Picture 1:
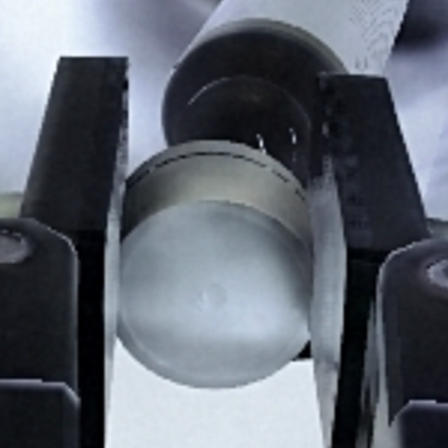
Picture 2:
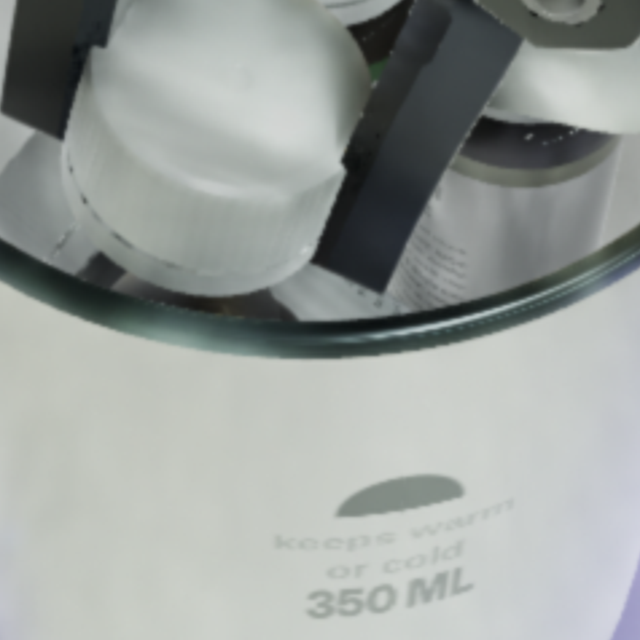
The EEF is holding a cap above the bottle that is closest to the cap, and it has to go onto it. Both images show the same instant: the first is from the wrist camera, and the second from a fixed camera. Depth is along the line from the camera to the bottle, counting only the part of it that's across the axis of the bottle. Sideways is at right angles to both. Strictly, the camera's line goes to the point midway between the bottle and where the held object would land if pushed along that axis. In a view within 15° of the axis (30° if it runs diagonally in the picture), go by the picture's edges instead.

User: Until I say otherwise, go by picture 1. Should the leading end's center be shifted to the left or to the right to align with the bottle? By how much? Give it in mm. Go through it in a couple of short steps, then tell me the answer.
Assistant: Leading end at (211, 233), bottle at (238, 154)
Gap along the axis ≈ 21.3 mm
Pushed straight on, it lands at (253, 153)
Its miss has a component of 12.7 px to the right
Scale that way ≈ 8.66 px/mm
Offset = 12.7 / 8.66 = 1.5 mm
Final answer: 1.5 mm left
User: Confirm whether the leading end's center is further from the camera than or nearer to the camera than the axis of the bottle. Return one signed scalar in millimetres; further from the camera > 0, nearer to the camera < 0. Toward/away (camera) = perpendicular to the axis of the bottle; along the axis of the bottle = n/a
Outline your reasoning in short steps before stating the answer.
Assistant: Picture 1: leading end at (211, 233), bottle at (238, 154)
Picture 2: leading end at (200, 176), bottle at (188, 326)
Let g be the gap along the axis, d the offset away from picture 1's camera, and s the offset to the right in picture 1
s ≈ 1.5 mm
In picture 1 it looks 8.6 mm out along the axis: 0.45 g + 0.89 d - 0.01 s = 8.6
In picture 2 it looks 11.5 mm out along the axis: 0.56 g - 0.55 d - 0.62 s = 11.5
Solving: g = 21.2 mm, d = -1.0 mm
Final answer: -1.0
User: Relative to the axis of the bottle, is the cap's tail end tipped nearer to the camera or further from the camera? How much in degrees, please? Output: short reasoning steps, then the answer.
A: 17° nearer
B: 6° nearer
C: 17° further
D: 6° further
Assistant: Leading end at (211, 233)
10 mm back along its center line: (211, 280)
If it were straight, that would be at (187, 278)
The difference has a component of 8.4 px nearer to the camera
At about 8.71 px/mm, that's 8.4 / 8.71 = 1.0 mm
Its tail end leans asin(1.0 / 10) = 6° that way, so its leading end points further from the camera
Final answer: B
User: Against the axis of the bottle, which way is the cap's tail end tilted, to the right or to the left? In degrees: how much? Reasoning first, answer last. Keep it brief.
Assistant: Leading end at (211, 233)
10 mm back along its center line: (211, 280)
If it were straight, that would be at (187, 278)
The difference has a component of 22.3 px to the right
At about 10.33 px/mm, that's 22.3 / 10.33 = 2.2 mm
Its tail end leans asin(2.2 / 10) = 13° that way, so its leading end points to the left
Final answer: 13° right
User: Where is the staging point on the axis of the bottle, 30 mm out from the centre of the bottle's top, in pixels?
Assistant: (173, 273)
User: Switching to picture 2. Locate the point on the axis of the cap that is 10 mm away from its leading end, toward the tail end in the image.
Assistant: (225, 102)
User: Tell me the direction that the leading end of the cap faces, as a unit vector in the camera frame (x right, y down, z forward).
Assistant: [-0.24, 0.57, 0.79]
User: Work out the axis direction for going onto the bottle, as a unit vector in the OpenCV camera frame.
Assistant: [-0.01, 0.64, 0.77]
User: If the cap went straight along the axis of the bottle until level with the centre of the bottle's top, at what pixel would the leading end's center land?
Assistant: (208, 329)
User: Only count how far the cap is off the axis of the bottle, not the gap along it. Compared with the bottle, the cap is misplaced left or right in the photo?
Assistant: Right
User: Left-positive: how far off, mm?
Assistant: -1.8 mm
